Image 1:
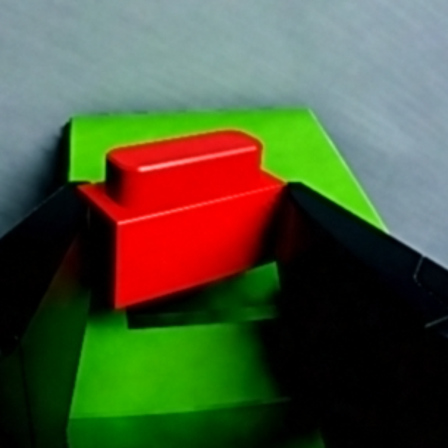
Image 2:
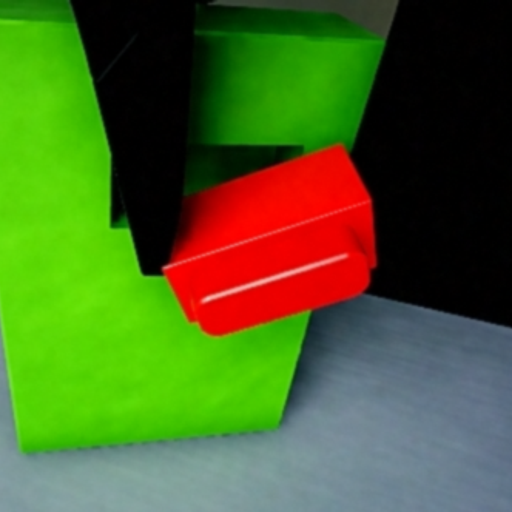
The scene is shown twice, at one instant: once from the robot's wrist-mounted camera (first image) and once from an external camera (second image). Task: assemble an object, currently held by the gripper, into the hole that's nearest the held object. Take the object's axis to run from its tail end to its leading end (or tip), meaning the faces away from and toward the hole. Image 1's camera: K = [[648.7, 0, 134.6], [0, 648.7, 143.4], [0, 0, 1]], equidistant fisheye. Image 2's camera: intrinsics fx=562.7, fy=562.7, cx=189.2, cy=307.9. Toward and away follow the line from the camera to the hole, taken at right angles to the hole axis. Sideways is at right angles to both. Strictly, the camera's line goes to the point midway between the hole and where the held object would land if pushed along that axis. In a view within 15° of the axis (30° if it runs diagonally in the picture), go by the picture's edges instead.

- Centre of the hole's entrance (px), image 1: [220, 290]
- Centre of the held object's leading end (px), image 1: [179, 264]
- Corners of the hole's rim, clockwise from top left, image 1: [122, 266], [299, 254], [323, 313], [128, 329]
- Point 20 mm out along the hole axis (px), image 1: [229, 199]
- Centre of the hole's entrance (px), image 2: [206, 187]
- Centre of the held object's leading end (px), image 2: [254, 207]
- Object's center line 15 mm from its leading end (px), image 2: [274, 266]
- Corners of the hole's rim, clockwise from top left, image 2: [110, 142], [304, 145], [286, 226], [110, 229]
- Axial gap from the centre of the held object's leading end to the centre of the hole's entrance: 6.0 mm
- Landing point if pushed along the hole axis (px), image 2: [245, 192]
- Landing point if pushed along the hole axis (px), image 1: [178, 290]
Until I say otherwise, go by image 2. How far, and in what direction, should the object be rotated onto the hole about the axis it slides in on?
24 degrees clockwise
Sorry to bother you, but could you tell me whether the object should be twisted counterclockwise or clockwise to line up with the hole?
Clockwise
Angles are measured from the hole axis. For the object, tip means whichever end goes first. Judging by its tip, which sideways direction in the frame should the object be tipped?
Left
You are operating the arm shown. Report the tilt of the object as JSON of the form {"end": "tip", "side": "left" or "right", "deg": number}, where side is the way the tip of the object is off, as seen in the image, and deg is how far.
{"end": "tip", "side": "right", "deg": 7}
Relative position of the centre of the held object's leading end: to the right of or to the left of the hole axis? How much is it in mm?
5.9 mm right
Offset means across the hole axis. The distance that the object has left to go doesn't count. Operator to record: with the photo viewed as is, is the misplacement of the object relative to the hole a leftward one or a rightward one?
Rightward
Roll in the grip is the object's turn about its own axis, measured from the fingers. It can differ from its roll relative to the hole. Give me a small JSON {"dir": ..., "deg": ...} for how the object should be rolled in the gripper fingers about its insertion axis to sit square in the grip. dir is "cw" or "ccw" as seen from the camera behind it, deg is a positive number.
{"dir": "cw", "deg": 28}
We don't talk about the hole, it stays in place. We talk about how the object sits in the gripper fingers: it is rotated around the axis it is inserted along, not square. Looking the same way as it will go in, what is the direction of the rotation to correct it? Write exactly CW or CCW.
CW
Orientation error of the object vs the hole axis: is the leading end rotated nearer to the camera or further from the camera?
Nearer
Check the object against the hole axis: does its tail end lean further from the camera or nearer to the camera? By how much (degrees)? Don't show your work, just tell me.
7° further
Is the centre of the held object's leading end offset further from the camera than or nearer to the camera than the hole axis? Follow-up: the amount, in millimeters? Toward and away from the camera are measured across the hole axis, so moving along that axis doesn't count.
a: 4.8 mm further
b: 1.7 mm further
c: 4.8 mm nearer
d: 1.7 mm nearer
a
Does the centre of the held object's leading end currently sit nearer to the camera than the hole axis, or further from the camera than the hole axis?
Further
